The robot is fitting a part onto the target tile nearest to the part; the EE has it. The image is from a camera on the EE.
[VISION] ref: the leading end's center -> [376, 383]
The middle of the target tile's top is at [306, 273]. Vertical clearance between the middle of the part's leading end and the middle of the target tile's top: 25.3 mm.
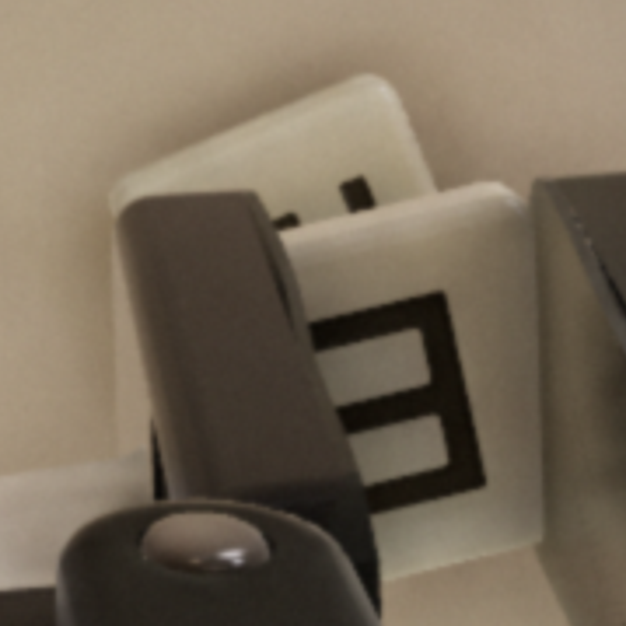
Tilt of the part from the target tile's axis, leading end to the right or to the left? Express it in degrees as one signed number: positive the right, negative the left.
0

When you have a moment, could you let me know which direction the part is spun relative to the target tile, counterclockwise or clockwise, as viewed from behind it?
Clockwise

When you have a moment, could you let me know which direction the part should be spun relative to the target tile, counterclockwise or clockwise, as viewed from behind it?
Counterclockwise

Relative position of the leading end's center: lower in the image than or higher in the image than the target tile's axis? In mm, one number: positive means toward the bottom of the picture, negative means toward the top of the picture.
1.0

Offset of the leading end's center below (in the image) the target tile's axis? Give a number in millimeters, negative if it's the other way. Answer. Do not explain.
1.0

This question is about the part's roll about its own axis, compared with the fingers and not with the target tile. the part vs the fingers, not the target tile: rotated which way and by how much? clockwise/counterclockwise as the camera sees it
counterclockwise, 10°

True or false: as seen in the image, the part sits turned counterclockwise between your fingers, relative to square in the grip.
True

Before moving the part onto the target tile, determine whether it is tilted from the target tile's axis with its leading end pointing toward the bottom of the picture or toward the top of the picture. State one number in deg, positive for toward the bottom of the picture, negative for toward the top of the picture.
0
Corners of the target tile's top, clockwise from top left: [104, 194], [390, 71], [505, 351], [223, 472]
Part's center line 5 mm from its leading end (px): [393, 404]
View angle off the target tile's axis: 14 degrees
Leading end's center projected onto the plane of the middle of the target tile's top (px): [308, 289]
